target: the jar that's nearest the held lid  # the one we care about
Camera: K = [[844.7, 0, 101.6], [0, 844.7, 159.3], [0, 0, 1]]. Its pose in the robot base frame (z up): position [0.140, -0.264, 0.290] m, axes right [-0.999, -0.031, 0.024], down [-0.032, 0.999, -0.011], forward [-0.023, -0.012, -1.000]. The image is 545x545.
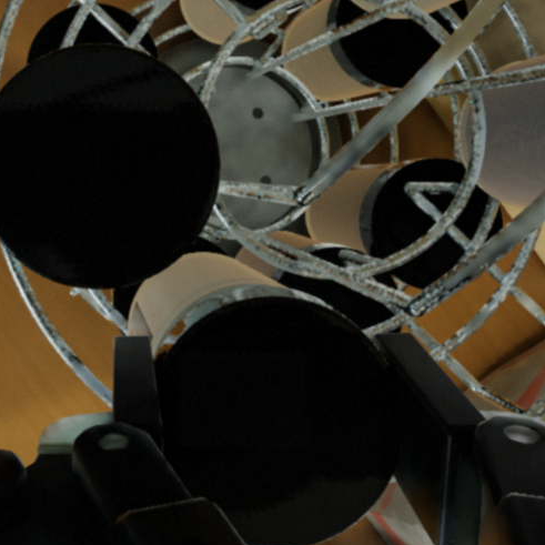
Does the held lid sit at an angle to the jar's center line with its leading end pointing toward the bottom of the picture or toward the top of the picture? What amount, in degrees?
Up, 1°
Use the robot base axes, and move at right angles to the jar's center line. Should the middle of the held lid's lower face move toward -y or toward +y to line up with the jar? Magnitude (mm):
-y, 0.4 mm
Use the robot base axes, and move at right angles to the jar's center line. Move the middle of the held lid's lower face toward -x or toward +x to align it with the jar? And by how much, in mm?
+x, 0.3 mm
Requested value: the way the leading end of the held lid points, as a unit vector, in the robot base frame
[-0.06, -0.02, -1.00]
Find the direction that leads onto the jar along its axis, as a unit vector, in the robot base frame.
[0.00, 0.00, -1.00]
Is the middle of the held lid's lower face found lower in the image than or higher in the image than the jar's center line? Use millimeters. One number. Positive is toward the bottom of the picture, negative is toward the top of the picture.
0.4
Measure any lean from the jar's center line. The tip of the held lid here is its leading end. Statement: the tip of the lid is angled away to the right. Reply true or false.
true
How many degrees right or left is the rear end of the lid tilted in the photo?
3° left.
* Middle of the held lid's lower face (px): (264, 403)
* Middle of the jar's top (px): (253, 390)
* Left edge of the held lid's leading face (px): (145, 402)
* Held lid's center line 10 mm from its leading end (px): (272, 419)
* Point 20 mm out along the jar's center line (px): (276, 419)
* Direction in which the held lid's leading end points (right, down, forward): [0.04, 0.00, 1.00]
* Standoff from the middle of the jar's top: 8.3 mm
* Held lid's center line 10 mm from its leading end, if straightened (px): (276, 419)
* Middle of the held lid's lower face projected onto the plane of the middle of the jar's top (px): (255, 392)
